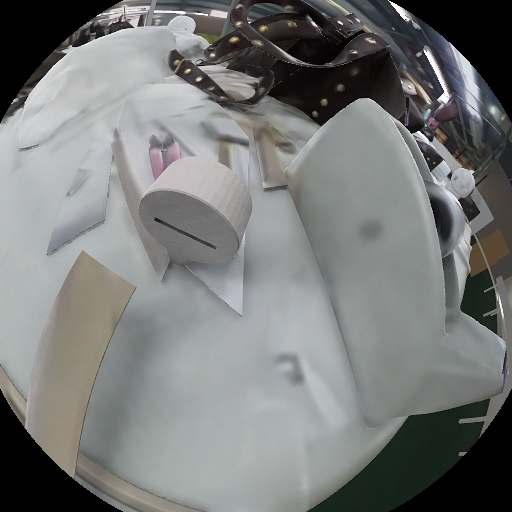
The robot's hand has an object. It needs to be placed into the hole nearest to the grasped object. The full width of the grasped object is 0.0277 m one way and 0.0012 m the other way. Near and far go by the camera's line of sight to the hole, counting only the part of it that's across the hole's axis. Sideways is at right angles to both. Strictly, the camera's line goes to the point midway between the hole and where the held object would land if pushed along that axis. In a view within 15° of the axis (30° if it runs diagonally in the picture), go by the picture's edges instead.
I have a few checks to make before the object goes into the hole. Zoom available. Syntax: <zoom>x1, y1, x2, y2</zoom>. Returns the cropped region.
<zoom>30, 160, 330, 460</zoom>
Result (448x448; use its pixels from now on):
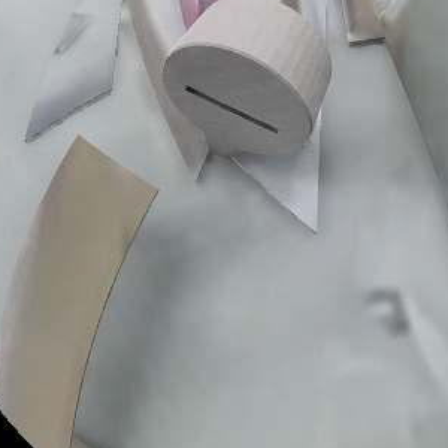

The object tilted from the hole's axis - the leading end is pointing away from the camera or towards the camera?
Towards

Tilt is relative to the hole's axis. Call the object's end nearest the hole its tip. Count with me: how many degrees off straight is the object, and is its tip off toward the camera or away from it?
5 degrees, toward the camera.

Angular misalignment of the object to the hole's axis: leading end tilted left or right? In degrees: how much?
Right, 2°

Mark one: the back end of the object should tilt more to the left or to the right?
right

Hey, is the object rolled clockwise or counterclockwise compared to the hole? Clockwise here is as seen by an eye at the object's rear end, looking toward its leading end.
Counterclockwise
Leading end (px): [116, 159]
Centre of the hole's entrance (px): [231, 109]
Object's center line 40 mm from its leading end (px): [52, 305]
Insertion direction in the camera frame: [0.23, -0.82, 0.52]
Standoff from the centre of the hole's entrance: 26.5 mm
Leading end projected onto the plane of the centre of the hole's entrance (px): [167, 77]
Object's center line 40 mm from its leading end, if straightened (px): [54, 311]
